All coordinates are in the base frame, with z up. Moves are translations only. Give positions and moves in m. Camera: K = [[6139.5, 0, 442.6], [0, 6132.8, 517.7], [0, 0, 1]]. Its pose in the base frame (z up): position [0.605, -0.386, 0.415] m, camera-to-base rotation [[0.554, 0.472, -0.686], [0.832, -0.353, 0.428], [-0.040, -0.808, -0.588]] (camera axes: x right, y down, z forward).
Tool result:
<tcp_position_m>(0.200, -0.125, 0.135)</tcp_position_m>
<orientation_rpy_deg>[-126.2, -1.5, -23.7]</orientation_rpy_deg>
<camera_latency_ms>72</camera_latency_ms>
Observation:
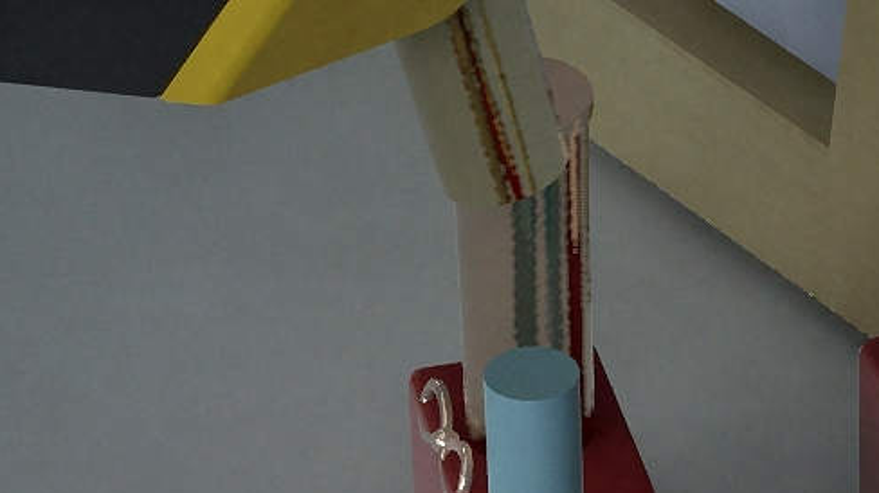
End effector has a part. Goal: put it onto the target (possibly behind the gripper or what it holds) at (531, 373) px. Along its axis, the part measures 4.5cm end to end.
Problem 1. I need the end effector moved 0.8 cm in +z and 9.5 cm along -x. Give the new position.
(0.105, -0.125, 0.143)
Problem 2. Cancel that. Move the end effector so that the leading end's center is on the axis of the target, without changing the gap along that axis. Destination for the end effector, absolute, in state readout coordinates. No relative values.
(0.197, -0.121, 0.135)
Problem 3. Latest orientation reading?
[-126.2, -1.5, -23.7]
